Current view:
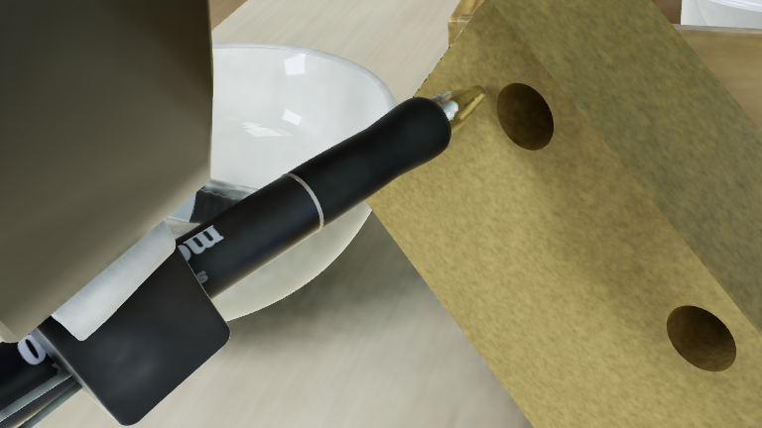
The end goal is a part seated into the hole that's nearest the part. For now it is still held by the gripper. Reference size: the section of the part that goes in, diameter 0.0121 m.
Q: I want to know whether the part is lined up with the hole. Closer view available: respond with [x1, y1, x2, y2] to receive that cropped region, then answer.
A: [290, 0, 630, 340]
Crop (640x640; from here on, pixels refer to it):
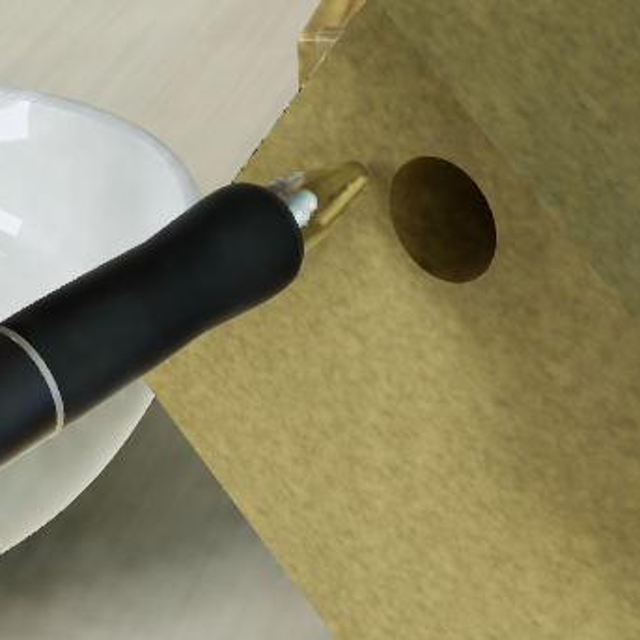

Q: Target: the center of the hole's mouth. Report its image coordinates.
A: (441, 220)

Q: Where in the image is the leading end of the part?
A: (359, 172)

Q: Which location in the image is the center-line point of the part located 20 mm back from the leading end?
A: (225, 255)

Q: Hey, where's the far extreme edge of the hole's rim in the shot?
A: (400, 242)

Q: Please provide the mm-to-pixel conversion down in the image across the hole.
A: 9.7

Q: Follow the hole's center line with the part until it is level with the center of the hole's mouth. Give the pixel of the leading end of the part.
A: (372, 165)

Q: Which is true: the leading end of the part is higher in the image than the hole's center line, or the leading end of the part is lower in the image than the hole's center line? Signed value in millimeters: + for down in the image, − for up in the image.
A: -9

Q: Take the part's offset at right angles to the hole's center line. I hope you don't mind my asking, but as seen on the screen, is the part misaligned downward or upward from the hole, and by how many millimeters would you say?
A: Upward, 9 mm

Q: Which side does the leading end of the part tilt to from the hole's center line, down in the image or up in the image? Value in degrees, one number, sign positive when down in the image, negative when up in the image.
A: -3

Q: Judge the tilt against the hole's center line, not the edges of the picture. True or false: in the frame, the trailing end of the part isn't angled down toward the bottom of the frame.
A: False

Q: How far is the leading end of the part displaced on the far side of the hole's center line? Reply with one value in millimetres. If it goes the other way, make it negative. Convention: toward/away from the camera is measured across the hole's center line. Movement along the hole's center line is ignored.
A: +5

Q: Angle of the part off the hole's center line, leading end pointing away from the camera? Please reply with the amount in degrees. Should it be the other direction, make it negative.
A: -3

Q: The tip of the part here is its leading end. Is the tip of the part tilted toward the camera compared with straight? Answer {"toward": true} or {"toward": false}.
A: {"toward": true}
